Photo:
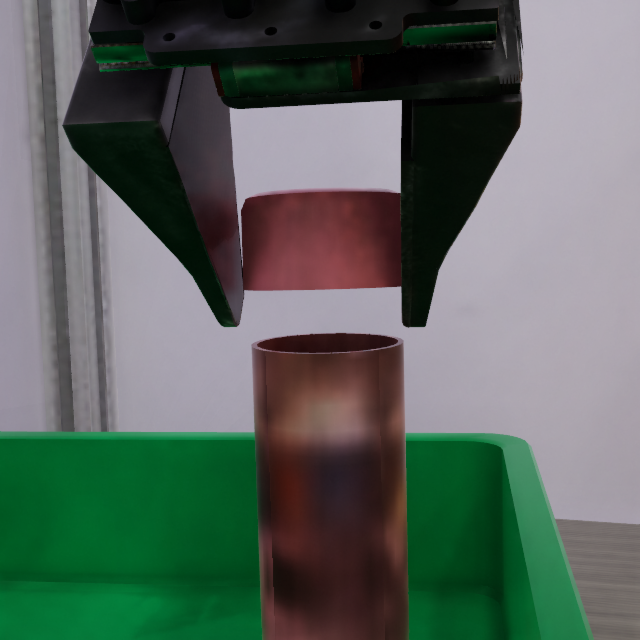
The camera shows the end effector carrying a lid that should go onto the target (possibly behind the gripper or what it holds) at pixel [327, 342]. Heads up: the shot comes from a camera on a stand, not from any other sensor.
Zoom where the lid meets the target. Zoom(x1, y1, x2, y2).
zoom(210, 130, 480, 400)
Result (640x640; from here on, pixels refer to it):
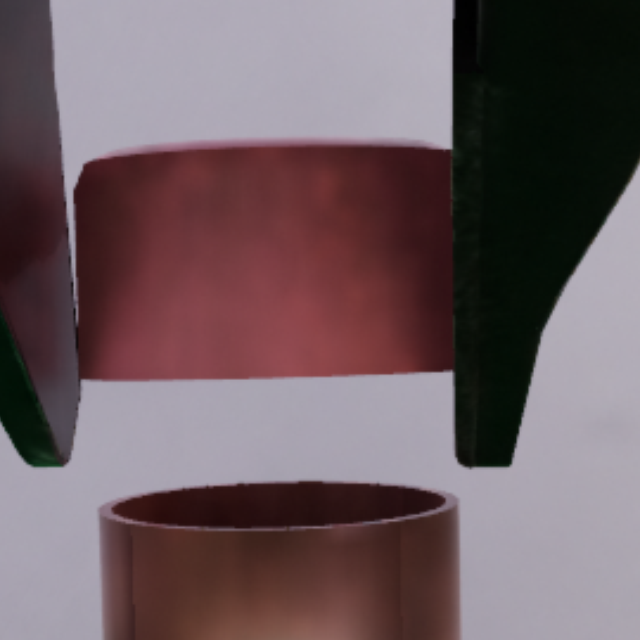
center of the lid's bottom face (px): (276, 373)
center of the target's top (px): (278, 503)
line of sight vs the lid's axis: 89°
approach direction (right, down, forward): [0.03, 0.99, 0.11]
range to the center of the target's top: 26.6 cm
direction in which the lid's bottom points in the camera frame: [0.03, 1.00, 0.05]
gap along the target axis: 15.2 mm
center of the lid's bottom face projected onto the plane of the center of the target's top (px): (280, 507)
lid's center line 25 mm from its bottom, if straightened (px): (270, 149)

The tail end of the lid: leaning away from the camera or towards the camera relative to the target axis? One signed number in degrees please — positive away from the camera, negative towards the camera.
3

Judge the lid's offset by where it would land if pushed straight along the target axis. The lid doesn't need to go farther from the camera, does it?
Yes, it does.
